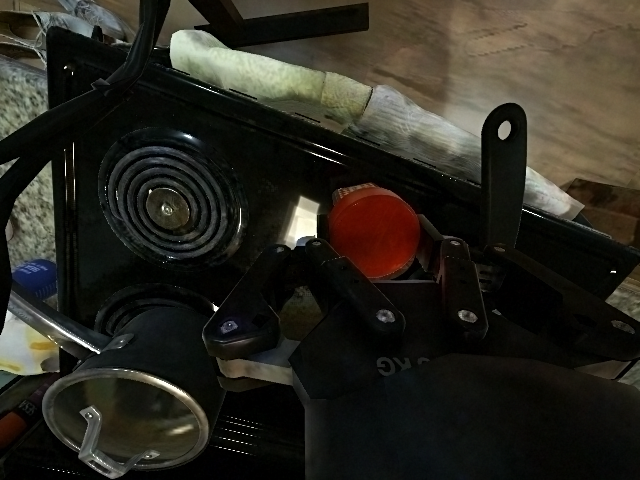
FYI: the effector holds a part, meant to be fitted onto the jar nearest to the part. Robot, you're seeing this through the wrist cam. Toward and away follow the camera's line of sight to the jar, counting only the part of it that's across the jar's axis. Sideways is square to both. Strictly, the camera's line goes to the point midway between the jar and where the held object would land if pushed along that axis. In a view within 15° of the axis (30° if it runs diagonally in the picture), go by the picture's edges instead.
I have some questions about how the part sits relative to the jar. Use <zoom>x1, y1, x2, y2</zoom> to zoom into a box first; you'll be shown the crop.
<zoom>250, 110, 450, 310</zoom>
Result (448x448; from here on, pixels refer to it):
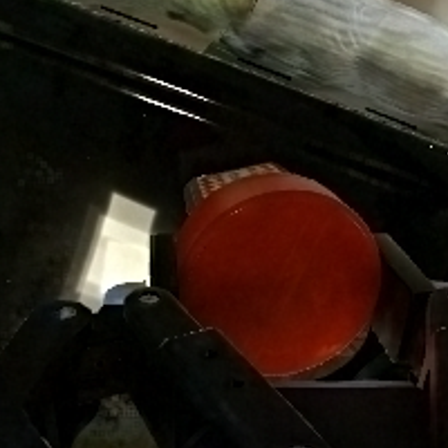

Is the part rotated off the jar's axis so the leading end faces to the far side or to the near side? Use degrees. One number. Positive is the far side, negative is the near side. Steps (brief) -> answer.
If it were straight, the part would be seen about 21° from end-on
It's seen about 25° from end-on
Its back end leans 25 - 21 = 4° to the far side, so its leading end points to the near side
So: -4

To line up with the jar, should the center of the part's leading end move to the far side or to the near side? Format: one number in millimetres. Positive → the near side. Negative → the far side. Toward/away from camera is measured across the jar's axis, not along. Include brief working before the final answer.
Leading end at x=264, y=263, jar at x=296, y=318
Gap along the axis ≈ 8.2 mm
Pushed straight on, it lands at x=259, y=255
Its miss has a component of 72.9 px to the near side
Scale that way ≈ 2.83 px/mm
Offset = 72.9 / 2.83 = 25.8 mm
So: -25.8

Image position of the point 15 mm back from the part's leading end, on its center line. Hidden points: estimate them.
x=275, y=282

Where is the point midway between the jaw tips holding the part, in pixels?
x=263, y=258

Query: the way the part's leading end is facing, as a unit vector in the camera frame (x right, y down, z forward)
[-0.04, -0.42, 0.91]

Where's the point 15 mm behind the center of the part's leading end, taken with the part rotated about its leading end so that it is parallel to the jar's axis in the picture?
x=273, y=279

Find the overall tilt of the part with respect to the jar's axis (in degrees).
5
